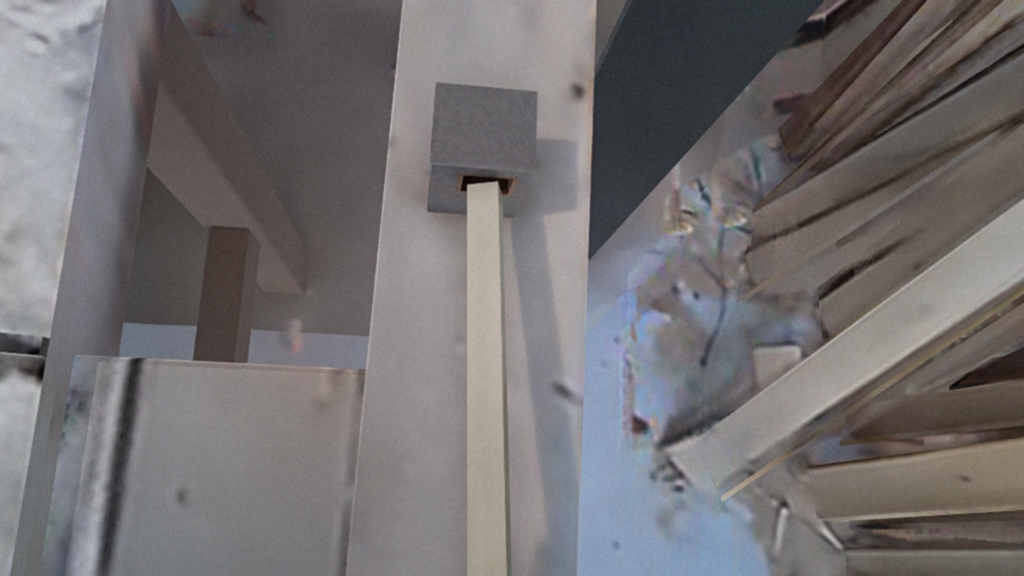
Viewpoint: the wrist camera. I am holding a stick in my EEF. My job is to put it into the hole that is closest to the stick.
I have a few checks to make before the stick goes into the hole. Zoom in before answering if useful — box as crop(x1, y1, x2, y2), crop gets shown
crop(390, 110, 560, 280)
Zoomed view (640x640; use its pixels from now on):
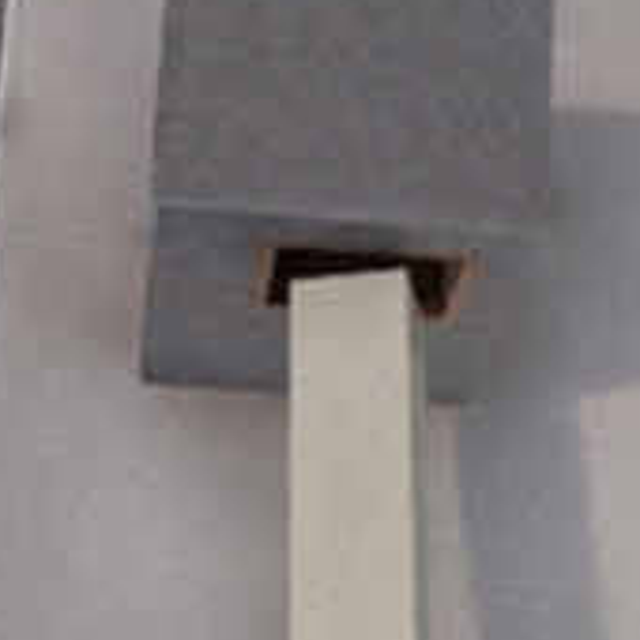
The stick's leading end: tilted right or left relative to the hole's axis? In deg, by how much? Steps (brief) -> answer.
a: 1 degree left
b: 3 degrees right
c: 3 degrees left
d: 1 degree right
Leading end at (357, 303)
20 mm back along its center line: (360, 558)
If it were straight, that would be at (345, 584)
The difference has a component of 14.3 px right
At about 15.02 px/mm, that's 14.3 / 15.02 = 1.0 mm
Its back end leans asin(1.0 / 20) = 3° that way, so its leading end points left
So: c
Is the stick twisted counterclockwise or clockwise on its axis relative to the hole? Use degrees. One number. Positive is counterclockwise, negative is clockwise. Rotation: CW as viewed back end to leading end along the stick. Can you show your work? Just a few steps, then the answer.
Across its leading end, its midline runs from (300, 309) to (414, 297)
Matched to the hole, that would run from (299, 300) to (415, 306)
So it's rolled about 16° counterclockwise
So: +16
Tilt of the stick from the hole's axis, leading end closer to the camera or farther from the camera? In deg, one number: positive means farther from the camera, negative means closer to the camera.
+14
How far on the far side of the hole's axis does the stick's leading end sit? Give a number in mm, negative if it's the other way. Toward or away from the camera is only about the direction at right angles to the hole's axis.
-5.1
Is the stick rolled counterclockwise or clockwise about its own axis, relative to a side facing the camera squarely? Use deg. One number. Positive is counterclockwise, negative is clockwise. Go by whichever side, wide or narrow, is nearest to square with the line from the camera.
+10
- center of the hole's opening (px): (362, 283)
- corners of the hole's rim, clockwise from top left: (276, 245), (465, 260), (443, 317), (264, 304)
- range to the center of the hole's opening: 20.6 cm
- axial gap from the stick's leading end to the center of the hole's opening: 3.3 mm
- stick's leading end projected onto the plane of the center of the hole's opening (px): (359, 257)
